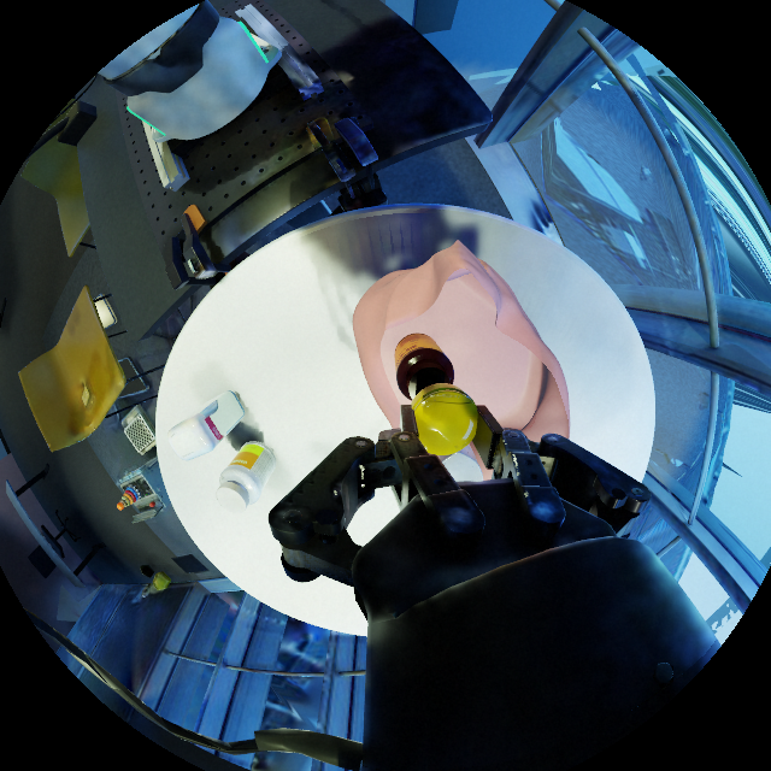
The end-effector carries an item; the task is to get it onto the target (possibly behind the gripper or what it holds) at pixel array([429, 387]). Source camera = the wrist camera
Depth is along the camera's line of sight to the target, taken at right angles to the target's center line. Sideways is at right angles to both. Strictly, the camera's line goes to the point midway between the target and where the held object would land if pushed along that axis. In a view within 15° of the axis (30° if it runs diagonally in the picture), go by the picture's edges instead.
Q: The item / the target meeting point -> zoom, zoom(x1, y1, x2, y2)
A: zoom(370, 330, 500, 460)
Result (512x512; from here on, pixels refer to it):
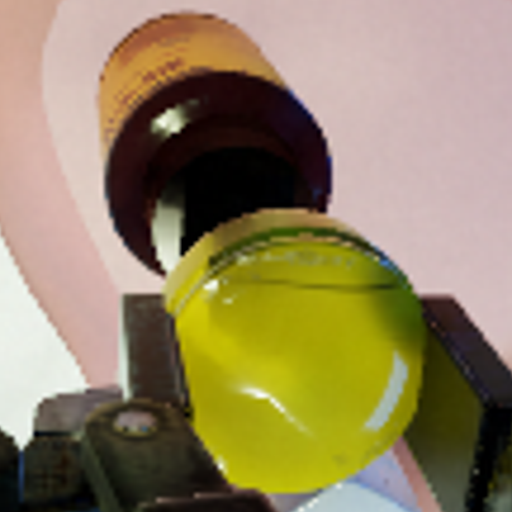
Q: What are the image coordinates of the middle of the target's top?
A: (236, 226)
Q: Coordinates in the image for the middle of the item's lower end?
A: (279, 336)
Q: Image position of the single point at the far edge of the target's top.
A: (264, 297)
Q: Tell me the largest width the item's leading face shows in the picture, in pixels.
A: 263 px
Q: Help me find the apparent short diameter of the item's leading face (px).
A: 238 px
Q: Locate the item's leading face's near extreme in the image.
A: (234, 219)
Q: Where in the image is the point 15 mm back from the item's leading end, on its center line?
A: (299, 376)
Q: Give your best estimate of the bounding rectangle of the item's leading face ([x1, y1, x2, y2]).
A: [148, 209, 405, 453]
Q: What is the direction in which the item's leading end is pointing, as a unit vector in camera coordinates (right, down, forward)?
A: [-0.01, -0.27, 0.96]
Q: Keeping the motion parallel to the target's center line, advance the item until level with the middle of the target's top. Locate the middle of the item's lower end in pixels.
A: (238, 228)
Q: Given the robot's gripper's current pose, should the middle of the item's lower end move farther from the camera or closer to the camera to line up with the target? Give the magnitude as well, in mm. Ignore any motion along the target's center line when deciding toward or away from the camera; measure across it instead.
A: Closer, 0.6 mm
